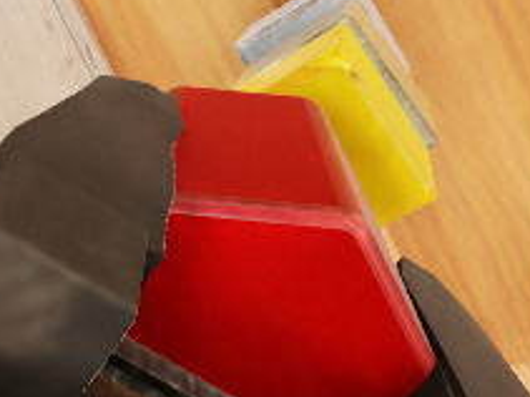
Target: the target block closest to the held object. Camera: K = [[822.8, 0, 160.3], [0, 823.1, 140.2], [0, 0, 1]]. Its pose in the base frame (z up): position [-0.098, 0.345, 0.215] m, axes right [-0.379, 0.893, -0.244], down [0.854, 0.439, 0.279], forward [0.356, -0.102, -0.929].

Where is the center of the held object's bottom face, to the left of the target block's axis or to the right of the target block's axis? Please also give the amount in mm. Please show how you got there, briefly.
Leading end at [231, 206], target block at [307, 171]
Gap along the axis ≈ 8.5 mm
Pushed straight on, it lands at [239, 188]
Its miss has a component of 57.6 px to the left
Scale that way ≈ 6.25 px/mm
Offset = 57.6 / 6.25 = 9.2 mm
So: 9.2 mm left
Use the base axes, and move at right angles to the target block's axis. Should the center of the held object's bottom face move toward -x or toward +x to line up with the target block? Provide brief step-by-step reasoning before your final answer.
Move to the right ≈ 9.2 mm, along [-0.12, 0.99, 0.00]
Move away from the viewer ≈ -6.7 mm, along [0.99, 0.12, 0.00]
x: 9.2 × -0.12 + -6.7 × 0.99 = -7.7 mm
So: -x
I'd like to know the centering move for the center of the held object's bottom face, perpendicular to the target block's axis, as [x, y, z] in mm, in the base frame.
[-7.7, 8.4, 0.0]
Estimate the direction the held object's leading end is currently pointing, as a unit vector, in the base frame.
[0.02, -0.19, -0.98]
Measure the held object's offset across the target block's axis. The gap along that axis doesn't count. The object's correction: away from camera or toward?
Toward the camera.
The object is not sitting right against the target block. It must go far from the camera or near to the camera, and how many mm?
Near to the camera, by 6.7 mm.
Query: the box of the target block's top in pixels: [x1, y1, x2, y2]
[182, 46, 439, 284]
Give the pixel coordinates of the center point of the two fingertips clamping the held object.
[238, 249]
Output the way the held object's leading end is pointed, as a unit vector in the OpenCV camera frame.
[0.06, -0.34, 0.94]
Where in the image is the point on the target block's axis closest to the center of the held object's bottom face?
[302, 189]
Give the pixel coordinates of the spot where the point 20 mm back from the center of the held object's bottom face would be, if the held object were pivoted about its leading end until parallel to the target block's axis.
[206, 260]
